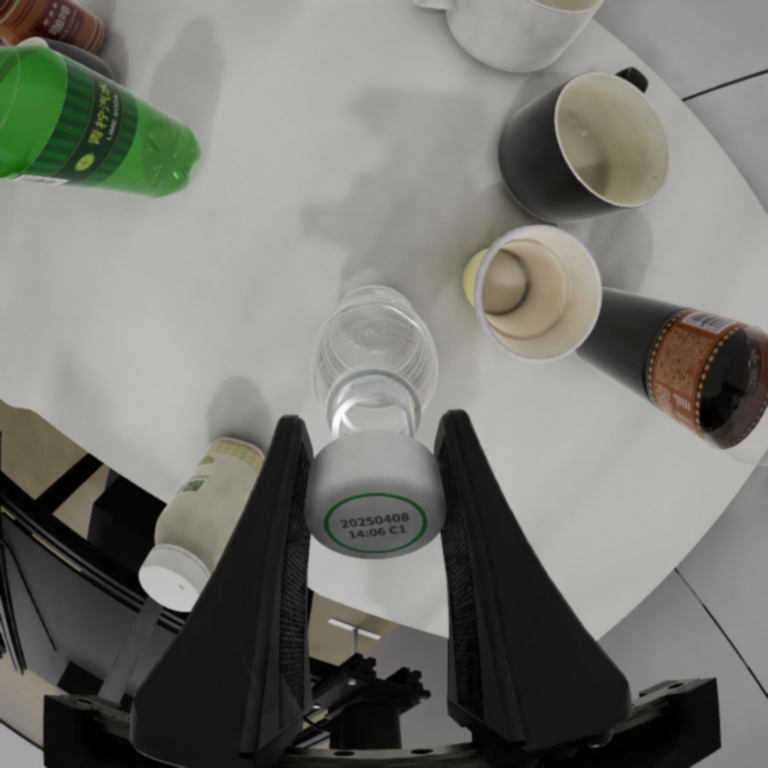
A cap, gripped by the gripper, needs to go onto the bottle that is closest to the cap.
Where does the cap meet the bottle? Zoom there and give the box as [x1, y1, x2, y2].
[260, 360, 530, 630]
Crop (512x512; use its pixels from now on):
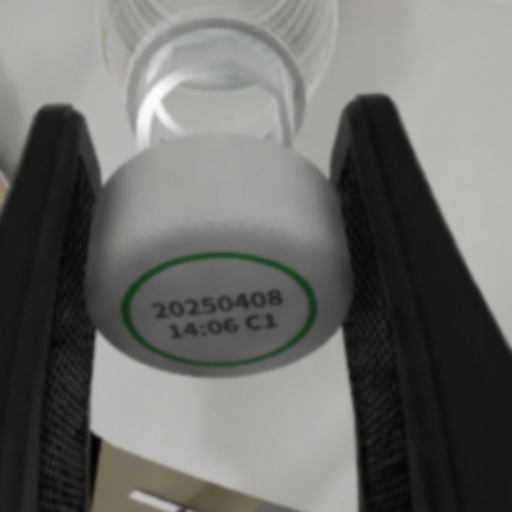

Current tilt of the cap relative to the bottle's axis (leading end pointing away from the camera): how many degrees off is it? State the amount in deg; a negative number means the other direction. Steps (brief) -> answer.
If it were straight, the cap would be seen about 32° from end-on
It's seen about 47° from end-on
Its tail end leans 47 - 32 = 15° farther from the camera, so its leading end points closer to the camera
So: -15

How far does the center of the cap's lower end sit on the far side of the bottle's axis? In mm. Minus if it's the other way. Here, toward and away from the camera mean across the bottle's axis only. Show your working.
Leading end at [217, 224], bottle at [215, 135]
Gap along the axis ≈ 27.0 mm
Pushed straight on, it lands at [216, 133]
Its miss has a component of 2.7 px closer to the camera
Scale that way ≈ 5.68 px/mm
Offset = 2.7 / 5.68 = 0.5 mm
So: -0.5

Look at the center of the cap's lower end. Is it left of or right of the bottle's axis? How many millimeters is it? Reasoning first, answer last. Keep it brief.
Leading end at [217, 224], bottle at [215, 135]
Gap along the axis ≈ 27.0 mm
Pushed straight on, it lands at [216, 133]
Its miss has a component of 0.8 px right
Scale that way ≈ 6.31 px/mm
Offset = 0.8 / 6.31 = 0.1 mm
So: right, 0.1 mm
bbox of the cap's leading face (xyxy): [93, 130, 340, 299]
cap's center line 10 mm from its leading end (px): [218, 286]
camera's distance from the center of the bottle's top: 12.0 cm
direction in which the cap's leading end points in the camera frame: [-0.04, -0.55, 0.83]
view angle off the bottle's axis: 26 deg
